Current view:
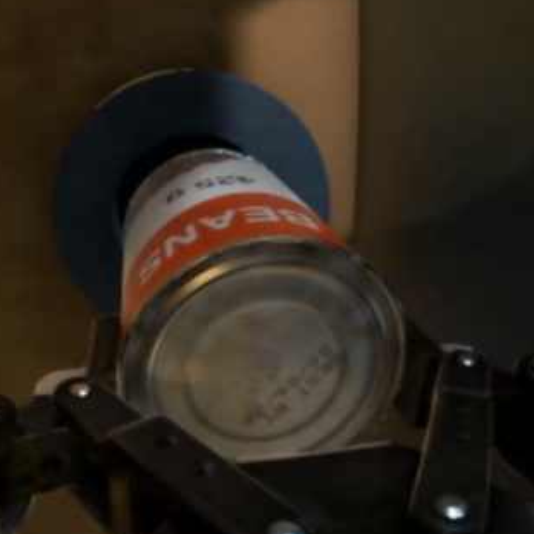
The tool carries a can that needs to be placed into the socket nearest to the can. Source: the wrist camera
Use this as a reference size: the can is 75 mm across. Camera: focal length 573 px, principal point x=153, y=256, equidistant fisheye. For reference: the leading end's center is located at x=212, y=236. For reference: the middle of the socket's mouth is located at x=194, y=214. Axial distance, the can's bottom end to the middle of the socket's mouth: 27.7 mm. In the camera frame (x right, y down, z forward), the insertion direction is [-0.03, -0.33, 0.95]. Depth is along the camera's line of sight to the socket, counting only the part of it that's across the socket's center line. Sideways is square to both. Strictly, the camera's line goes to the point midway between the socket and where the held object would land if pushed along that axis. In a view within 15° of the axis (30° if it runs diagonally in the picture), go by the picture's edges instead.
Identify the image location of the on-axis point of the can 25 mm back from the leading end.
x=220, y=257
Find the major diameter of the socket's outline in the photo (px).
161
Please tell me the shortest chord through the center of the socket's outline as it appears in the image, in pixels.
154
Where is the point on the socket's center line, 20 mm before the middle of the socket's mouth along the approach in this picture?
x=199, y=226
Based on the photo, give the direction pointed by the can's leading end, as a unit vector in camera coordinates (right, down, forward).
[-0.03, -0.35, 0.94]
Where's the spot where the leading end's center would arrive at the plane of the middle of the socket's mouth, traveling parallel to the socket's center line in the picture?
x=204, y=219
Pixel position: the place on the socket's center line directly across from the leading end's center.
x=201, y=231
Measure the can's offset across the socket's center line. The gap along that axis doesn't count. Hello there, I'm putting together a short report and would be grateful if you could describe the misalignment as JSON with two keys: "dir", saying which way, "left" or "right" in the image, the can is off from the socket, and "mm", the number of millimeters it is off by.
{"dir": "right", "mm": 3.5}
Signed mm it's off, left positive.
-3.5 mm
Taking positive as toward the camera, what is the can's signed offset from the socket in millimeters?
-4.1 mm
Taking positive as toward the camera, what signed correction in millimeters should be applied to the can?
+4.1 mm
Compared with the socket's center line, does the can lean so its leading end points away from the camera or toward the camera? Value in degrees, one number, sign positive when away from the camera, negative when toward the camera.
-1
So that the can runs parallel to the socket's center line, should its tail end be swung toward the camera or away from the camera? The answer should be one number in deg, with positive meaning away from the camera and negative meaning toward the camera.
-1
